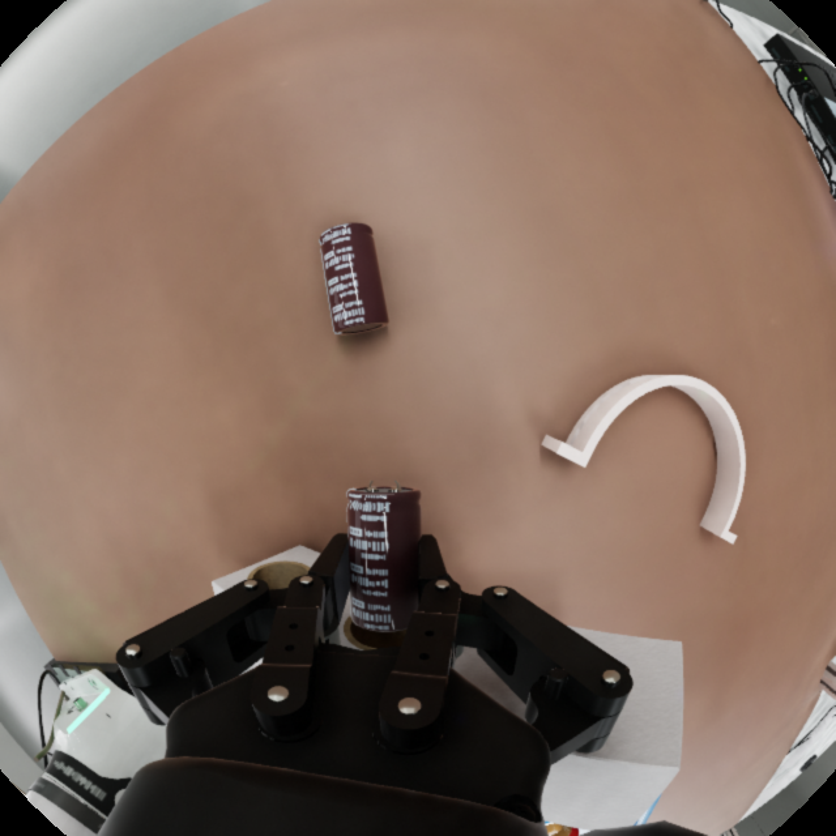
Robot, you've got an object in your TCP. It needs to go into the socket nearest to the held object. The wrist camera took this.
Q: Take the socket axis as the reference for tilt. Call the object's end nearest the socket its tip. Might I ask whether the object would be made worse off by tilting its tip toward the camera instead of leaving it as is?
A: Yes
